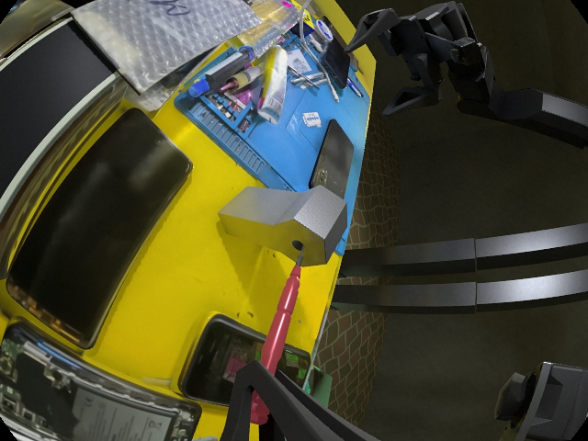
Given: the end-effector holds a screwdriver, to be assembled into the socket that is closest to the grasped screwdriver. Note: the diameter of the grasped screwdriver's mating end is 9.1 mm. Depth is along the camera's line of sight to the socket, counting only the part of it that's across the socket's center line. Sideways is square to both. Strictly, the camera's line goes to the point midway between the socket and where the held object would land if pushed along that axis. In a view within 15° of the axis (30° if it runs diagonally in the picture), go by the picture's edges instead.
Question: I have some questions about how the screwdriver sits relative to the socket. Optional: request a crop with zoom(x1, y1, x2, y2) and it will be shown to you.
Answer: zoom(240, 210, 340, 310)
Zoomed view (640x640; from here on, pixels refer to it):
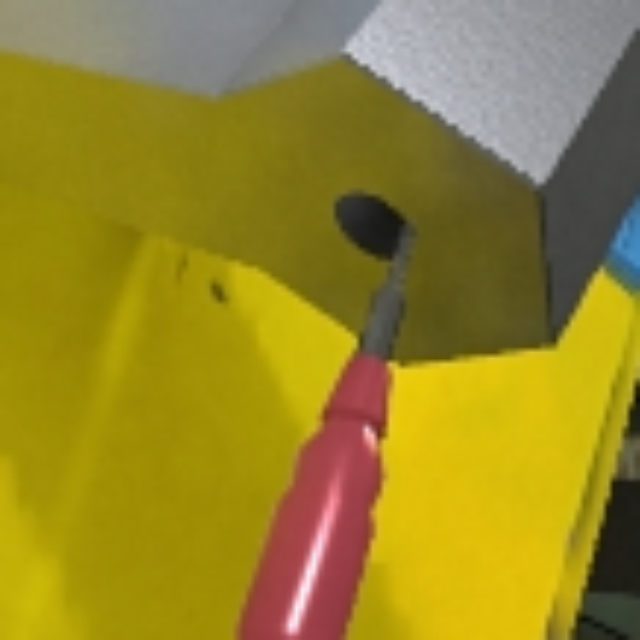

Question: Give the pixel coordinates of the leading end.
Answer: [411, 220]

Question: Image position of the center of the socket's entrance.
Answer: [373, 226]

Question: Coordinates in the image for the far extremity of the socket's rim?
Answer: [358, 248]

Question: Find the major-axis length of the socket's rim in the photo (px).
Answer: 91 px

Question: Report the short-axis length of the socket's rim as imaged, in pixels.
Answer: 53 px

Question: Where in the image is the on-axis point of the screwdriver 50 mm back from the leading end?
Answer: [292, 628]

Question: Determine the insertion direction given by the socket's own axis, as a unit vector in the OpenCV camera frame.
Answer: [0.48, -0.60, 0.64]

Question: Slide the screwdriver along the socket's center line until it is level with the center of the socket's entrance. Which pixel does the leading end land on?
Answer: [422, 205]

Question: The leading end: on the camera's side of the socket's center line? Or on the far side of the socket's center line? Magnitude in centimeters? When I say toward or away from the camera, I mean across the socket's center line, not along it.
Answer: camera's side, 0.86 cm

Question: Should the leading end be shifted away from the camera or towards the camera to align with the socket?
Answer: away

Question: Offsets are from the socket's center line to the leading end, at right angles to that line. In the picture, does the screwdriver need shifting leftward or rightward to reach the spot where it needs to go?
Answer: It needs shifting leftward.

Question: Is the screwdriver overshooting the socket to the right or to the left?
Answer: right

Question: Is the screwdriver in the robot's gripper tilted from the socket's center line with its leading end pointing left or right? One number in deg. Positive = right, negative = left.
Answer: -14

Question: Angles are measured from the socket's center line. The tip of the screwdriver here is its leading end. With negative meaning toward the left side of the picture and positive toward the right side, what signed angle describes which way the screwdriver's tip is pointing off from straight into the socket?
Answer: -14°
